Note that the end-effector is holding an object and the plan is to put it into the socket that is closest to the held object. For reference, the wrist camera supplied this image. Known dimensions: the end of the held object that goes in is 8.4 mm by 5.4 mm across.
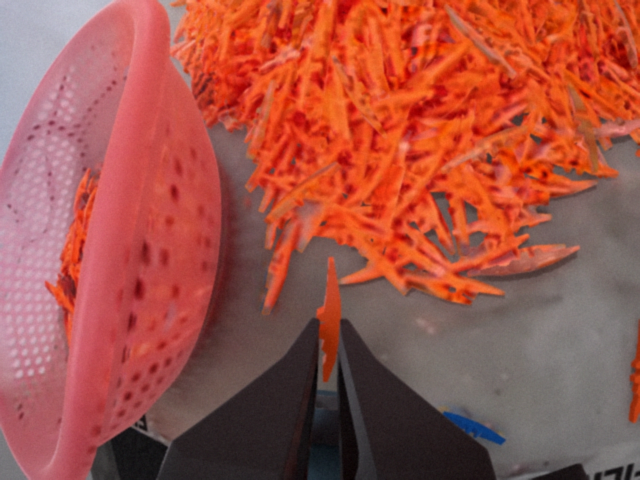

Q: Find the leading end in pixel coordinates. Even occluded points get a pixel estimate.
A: (325, 378)
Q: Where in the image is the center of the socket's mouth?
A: (329, 402)
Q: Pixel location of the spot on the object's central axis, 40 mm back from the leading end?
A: (332, 282)
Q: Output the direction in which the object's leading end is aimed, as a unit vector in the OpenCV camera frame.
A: [-0.05, 0.98, 0.22]
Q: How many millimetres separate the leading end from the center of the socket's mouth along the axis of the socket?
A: 12.6 mm
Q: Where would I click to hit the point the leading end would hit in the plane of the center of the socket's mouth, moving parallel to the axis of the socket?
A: (321, 401)
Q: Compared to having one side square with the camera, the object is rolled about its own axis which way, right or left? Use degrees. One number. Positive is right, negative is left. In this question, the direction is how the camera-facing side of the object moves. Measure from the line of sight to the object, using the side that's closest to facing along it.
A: 2.5
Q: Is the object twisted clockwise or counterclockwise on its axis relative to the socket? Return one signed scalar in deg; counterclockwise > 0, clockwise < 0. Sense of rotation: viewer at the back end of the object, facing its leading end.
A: 1.0
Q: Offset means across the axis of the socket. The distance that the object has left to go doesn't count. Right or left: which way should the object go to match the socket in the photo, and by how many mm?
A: Right, 3.2 mm
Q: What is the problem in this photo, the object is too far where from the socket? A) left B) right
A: A
